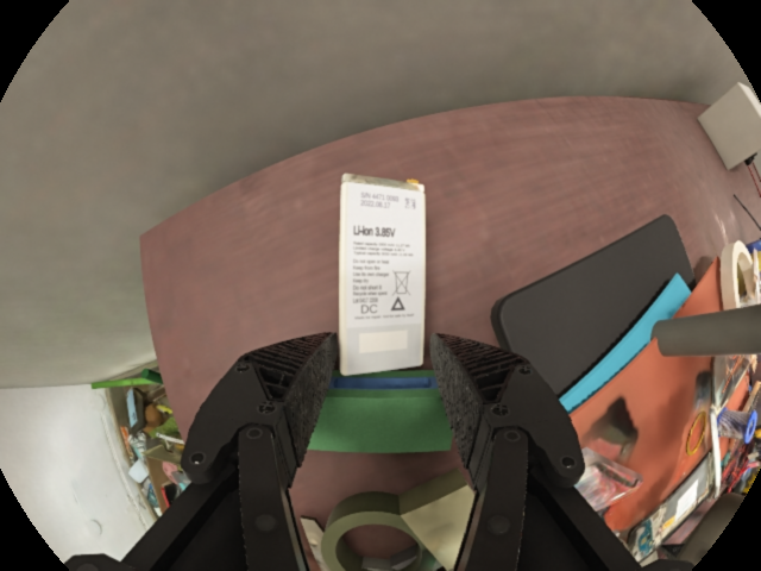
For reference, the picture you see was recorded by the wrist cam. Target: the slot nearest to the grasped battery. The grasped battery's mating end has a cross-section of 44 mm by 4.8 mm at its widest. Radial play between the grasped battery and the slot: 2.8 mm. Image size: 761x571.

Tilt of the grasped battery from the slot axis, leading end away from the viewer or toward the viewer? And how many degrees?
toward, 9.2 deg
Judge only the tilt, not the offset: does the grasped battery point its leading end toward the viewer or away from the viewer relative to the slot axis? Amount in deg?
toward, 9.2 deg
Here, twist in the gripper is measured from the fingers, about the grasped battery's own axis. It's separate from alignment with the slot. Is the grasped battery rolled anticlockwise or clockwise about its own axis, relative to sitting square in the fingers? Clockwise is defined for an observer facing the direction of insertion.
anticlockwise
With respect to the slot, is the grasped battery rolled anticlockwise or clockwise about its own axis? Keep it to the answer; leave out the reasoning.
anticlockwise
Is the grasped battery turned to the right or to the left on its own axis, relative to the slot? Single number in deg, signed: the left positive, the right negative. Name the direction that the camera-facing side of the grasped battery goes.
-23.7
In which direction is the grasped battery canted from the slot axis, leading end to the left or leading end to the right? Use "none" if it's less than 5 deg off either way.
none
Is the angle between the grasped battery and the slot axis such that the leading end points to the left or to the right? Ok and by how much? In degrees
left, 1.1 deg
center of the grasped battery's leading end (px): [383, 370]
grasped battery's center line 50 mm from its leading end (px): [384, 268]
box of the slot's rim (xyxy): [332, 377, 432, 387]
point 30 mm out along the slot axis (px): [382, 328]
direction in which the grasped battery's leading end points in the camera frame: [-0.01, 1.00, 0.04]
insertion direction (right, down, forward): [0.01, 0.98, 0.20]
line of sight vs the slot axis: 59.4 deg
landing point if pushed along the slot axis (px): [383, 383]
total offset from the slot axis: 0.7 mm
